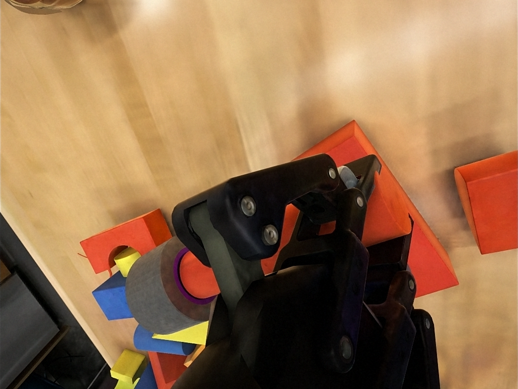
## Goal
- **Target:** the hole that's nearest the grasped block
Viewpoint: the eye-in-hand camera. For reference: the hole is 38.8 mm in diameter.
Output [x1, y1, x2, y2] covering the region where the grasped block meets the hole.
[150, 149, 390, 389]
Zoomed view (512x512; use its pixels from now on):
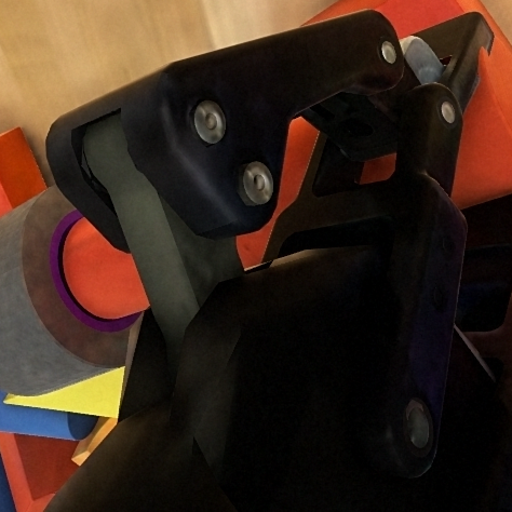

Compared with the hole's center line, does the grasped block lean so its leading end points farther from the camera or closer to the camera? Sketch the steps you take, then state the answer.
Leading end at [105, 265]
50 mm back along its center line: [207, 225]
If it were straight, that would be at [210, 215]
The difference has a component of 5.9 px closer to the camera
At about 1.86 px/mm, that's 5.9 / 1.86 = 3.2 mm
Its back end leans asin(3.2 / 50) = 4° that way, so its leading end points farther from the camera
Answer: farther

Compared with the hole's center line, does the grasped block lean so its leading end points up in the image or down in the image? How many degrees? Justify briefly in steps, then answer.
Leading end at [105, 265]
50 mm back along its center line: [207, 225]
If it were straight, that would be at [210, 215]
The difference has a component of 8.2 px down in the image
At about 3.2 px/mm, that's 8.2 / 3.2 = 2.6 mm
Its back end leans asin(2.6 / 50) = 3° that way, so its leading end points up in the image
Answer: 3 degrees up

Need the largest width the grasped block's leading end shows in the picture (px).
107

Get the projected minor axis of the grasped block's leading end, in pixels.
82

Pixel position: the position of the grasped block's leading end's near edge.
[66, 283]

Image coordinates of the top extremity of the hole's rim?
[80, 217]

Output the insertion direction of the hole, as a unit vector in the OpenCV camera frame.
[-0.75, 0.44, 0.49]

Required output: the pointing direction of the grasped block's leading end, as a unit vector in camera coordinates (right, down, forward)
[-0.74, 0.38, 0.55]

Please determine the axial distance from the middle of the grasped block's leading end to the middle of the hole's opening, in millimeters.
2.3

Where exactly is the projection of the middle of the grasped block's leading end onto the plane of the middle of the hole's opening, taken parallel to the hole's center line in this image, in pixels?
[101, 267]

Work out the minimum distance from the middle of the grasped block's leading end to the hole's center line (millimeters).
0.3
